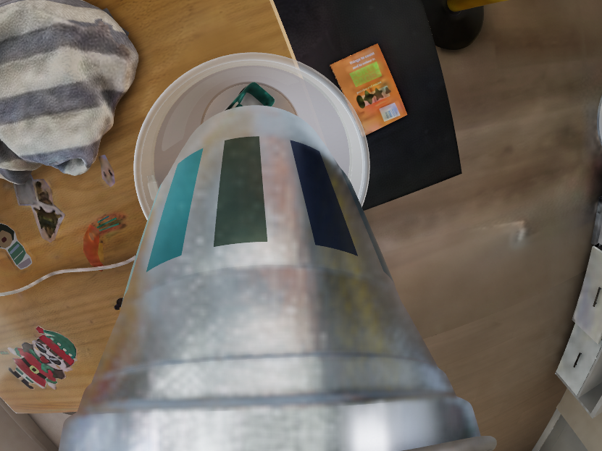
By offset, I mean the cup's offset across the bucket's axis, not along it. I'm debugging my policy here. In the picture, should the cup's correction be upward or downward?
Downward
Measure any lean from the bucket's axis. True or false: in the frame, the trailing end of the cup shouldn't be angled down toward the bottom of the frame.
True
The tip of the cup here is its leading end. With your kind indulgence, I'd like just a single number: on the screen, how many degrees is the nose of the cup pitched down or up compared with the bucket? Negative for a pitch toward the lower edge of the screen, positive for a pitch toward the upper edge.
+20°
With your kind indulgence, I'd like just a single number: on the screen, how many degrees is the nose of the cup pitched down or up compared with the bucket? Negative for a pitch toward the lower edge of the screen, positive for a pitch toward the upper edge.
+20°
